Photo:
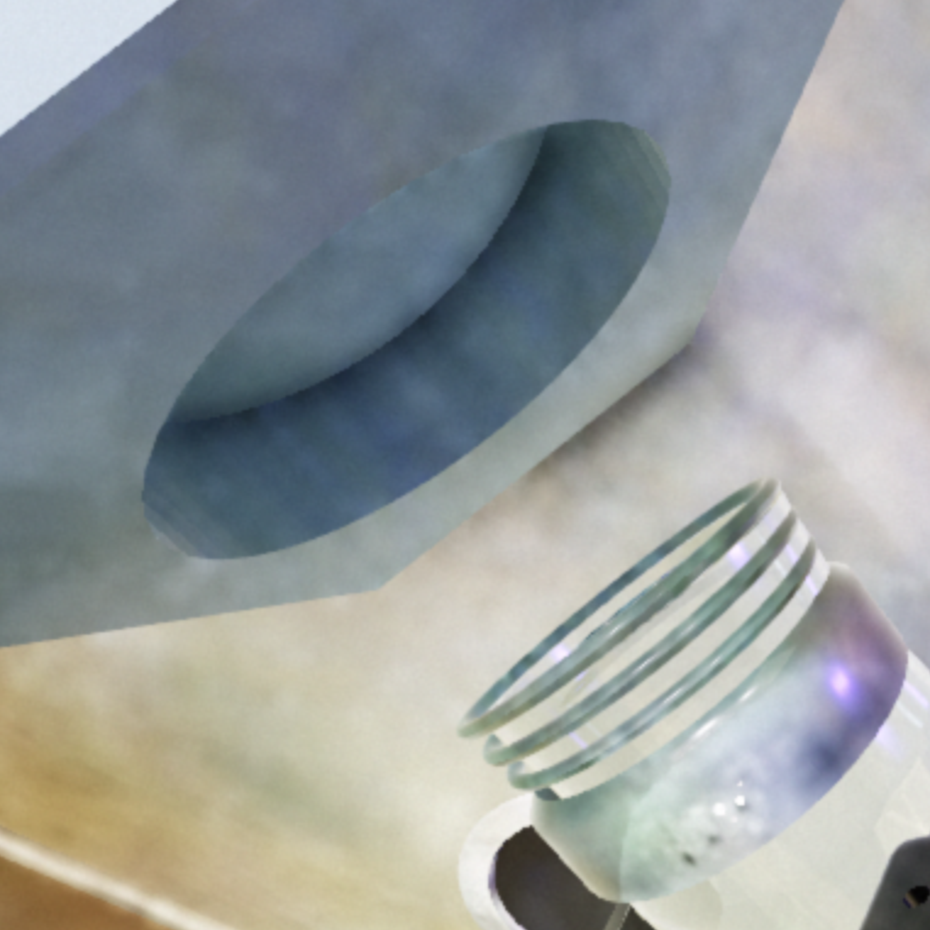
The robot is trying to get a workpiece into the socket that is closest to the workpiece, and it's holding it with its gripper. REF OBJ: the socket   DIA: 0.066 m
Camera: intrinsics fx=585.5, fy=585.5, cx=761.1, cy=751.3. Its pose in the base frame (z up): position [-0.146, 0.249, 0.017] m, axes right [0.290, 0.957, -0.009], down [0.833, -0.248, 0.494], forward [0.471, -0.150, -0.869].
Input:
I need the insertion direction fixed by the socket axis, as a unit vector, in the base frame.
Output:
[-0.95, -0.31, 0.00]
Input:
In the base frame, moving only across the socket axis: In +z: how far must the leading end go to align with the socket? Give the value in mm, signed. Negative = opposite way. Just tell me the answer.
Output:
12.9
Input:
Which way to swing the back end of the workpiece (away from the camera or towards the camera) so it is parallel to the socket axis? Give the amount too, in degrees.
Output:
0 degrees
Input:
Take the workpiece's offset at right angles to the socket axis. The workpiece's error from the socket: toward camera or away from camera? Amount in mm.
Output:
Away from camera, 14.0 mm.
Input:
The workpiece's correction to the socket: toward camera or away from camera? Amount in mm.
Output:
Toward camera, 14.0 mm.
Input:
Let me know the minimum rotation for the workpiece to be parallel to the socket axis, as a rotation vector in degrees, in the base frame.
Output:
[0, -1, 0]
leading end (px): [610, 595]
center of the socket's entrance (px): [444, 381]
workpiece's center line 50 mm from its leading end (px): [785, 808]
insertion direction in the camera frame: [-0.57, -0.72, -0.40]
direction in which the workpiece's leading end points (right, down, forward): [-0.57, -0.71, -0.41]
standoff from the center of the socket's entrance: 30.3 mm
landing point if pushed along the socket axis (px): [462, 414]
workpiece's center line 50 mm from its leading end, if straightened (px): [785, 809]
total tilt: 1 degree
